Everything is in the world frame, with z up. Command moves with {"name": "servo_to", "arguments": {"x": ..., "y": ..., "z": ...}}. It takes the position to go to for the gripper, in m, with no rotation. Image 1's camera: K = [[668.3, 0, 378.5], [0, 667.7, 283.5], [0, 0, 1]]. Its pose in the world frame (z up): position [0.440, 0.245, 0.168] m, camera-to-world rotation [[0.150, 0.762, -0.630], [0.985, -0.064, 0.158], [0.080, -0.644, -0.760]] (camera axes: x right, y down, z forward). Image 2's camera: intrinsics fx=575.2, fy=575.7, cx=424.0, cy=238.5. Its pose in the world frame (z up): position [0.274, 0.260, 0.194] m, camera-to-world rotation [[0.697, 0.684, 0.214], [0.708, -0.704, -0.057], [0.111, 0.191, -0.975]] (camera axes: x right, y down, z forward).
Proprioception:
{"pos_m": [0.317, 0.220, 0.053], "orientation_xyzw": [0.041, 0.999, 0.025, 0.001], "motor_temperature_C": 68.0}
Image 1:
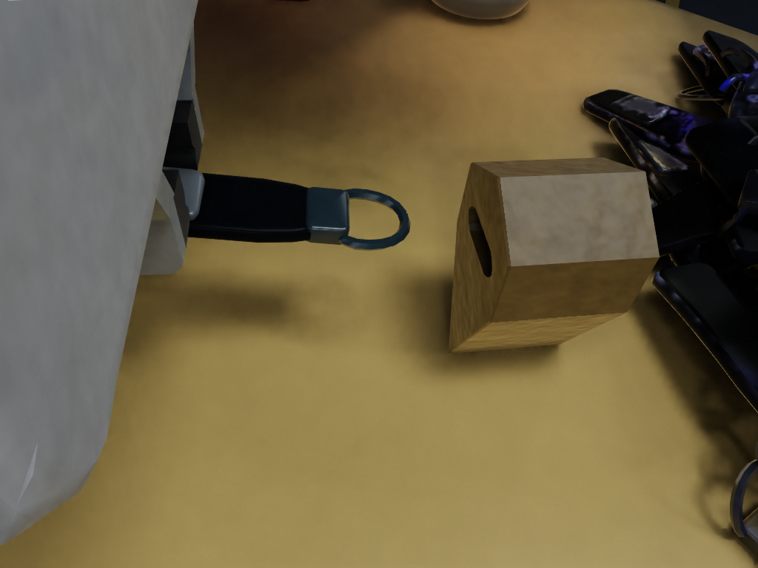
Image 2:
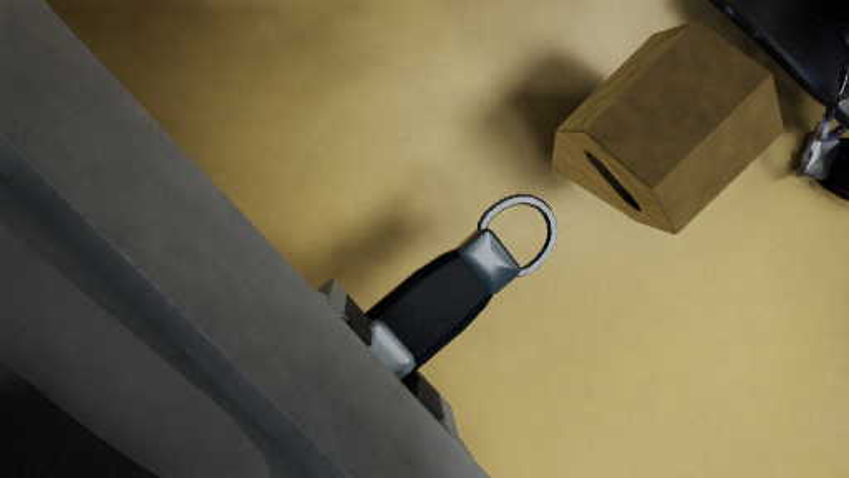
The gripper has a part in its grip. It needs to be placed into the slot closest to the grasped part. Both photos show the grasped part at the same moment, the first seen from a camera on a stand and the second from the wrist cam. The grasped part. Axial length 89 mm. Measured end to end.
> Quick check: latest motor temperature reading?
68.0 C

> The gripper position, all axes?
[0.317, 0.220, 0.053]
